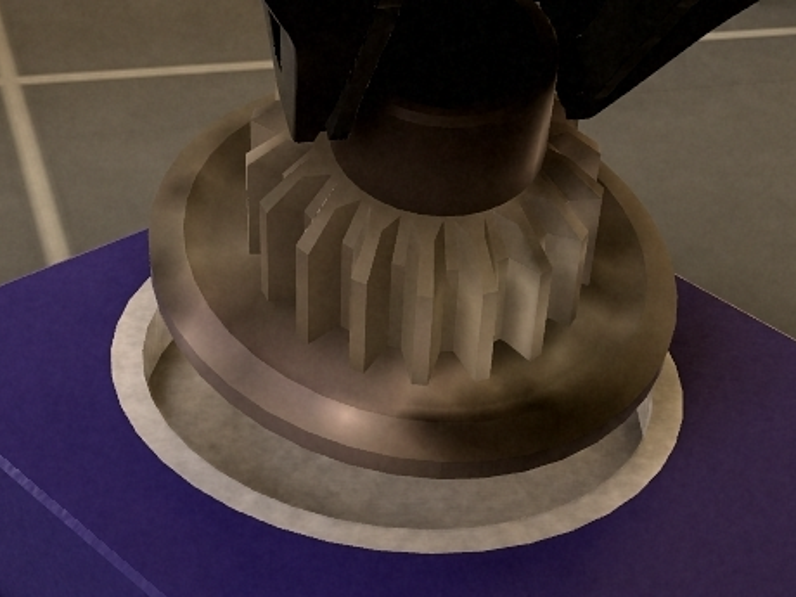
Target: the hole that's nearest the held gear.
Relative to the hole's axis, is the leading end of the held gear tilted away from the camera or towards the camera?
Away

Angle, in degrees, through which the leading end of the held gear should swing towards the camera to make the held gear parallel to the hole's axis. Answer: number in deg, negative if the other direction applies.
13

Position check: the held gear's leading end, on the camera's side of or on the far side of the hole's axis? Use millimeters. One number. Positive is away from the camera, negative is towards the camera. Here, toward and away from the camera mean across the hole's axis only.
-0.4

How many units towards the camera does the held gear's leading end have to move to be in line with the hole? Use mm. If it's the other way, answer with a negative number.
-0.4

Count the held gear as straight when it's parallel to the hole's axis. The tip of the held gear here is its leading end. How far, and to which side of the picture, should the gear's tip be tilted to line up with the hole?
3° to the right

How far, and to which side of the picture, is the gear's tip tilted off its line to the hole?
3° to the left

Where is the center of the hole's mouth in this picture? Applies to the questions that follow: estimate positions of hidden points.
(401, 357)

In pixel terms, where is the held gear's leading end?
(414, 277)

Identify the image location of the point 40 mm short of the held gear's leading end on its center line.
(447, 71)

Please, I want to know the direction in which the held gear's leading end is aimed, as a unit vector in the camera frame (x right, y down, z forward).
[-0.16, 0.63, 0.76]

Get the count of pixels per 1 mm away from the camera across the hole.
3.6

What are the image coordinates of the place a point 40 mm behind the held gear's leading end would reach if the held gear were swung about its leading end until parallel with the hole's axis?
(434, 35)

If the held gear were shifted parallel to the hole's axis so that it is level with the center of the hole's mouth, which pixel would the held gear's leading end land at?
(408, 359)
